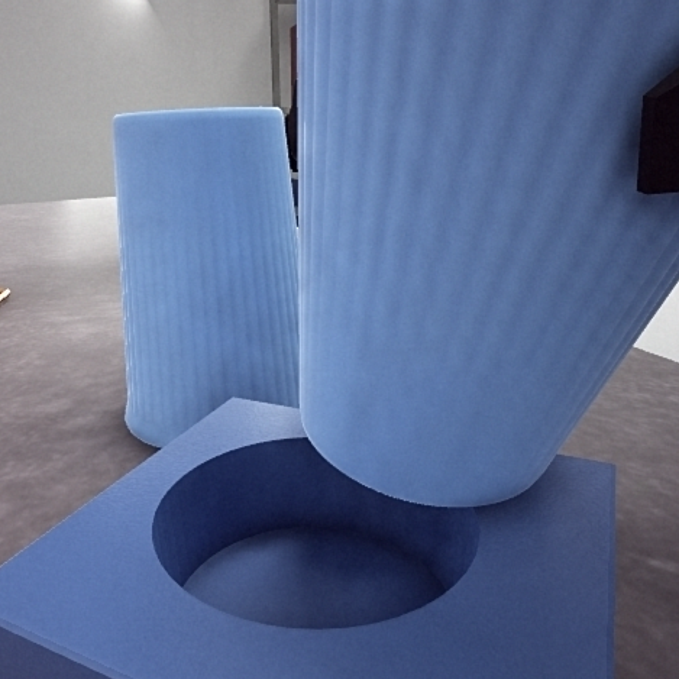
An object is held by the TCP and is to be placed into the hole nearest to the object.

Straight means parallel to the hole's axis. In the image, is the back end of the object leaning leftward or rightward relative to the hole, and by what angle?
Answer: Rightward, 8°

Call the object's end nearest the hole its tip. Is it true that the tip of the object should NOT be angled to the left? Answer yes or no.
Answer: yes

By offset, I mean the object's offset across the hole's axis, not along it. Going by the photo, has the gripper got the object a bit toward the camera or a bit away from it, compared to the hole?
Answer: A bit away from the camera, 27.2 mm.

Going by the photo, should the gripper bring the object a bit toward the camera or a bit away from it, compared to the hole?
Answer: A bit toward the camera, 27.2 mm.

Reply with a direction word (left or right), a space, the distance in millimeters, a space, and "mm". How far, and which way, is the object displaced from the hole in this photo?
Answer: right 21.3 mm

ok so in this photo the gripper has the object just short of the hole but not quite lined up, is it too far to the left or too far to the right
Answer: too far to the right

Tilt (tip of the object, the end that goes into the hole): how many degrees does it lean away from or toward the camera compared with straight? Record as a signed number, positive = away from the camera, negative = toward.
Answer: 10°

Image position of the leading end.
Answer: x=419, y=424

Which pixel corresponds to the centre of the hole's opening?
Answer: x=312, y=510

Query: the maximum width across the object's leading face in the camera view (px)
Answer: 250 px

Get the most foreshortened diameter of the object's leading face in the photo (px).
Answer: 140 px

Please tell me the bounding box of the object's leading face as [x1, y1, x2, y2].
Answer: [300, 361, 543, 511]

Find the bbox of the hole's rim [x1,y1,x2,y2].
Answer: [151, 437, 478, 628]

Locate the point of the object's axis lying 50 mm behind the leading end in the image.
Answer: x=490, y=188

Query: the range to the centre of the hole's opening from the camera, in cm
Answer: 11.4 cm

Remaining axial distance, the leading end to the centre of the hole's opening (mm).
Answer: 6.4 mm

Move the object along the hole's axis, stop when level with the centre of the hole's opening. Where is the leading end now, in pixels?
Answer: x=416, y=449

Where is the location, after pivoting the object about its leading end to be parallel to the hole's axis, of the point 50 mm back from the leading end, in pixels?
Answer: x=443, y=178

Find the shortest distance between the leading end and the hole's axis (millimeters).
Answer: 34.6 mm
